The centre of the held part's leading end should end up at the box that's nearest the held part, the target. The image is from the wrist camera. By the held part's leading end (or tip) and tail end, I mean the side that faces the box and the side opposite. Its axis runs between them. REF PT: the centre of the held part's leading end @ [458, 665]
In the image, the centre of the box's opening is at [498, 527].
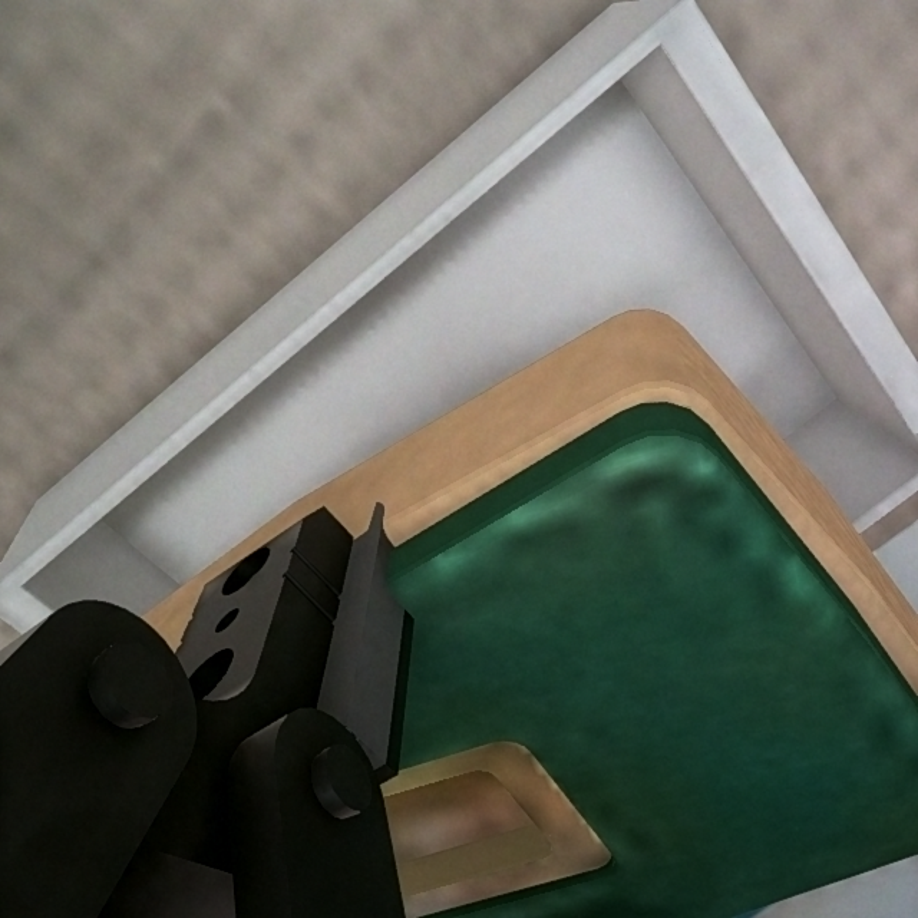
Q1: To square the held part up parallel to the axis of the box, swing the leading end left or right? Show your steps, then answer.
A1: Leading end at [458, 665]
30 mm back along its center line: [439, 841]
If it were straight, that would be at [494, 819]
The difference has a component of 61.0 px left
At about 8.53 px/mm, that's 61.0 / 8.53 = 7.2 mm
Its tail end leans asin(7.2 / 30) = 14° that way, so its leading end points right
Answer: left
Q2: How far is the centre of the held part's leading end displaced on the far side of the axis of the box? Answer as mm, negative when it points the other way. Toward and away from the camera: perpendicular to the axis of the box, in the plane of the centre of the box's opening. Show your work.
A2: Leading end at [458, 665], box at [498, 527]
Gap along the axis ≈ 21.1 mm
Pushed straight in, it lands at [440, 589]
Its miss has a component of 42.0 px away from the camera
Scale that way ≈ 5.28 px/mm
Offset = 42.0 / 5.28 = 8.0 mm
Answer: 8.0
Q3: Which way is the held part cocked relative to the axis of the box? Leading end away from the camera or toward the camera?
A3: toward
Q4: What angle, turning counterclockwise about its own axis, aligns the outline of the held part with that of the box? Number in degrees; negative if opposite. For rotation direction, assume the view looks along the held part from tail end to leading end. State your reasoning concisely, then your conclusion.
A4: Across its leading end, its midline runs from [189, 808] to [821, 472]
Matched to the box, that would run from [191, 809] to [820, 470]
So it's rolled about 0°
Answer: 0
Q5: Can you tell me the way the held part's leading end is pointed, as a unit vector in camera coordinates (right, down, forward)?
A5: [0.08, -0.51, 0.86]
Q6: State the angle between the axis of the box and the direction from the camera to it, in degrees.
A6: 30 degrees
